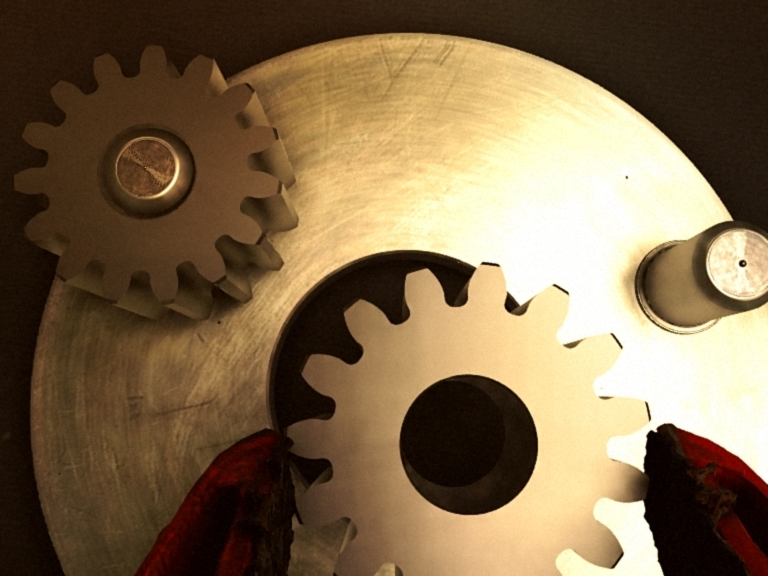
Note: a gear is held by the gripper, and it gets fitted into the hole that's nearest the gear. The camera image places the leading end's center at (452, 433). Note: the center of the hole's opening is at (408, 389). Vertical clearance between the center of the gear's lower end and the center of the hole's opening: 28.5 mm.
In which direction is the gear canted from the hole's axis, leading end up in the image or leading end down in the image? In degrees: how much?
Up, 1°
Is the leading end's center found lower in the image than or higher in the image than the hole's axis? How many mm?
Lower, 6.7 mm
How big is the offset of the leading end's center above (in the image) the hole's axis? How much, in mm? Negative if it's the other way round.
-6.7
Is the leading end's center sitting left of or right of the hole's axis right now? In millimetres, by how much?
Right, 5.5 mm
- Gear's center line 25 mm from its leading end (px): (468, 443)
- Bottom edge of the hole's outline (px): (409, 535)
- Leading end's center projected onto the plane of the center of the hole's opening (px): (439, 427)
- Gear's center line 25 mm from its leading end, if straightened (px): (470, 441)
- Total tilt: 1°
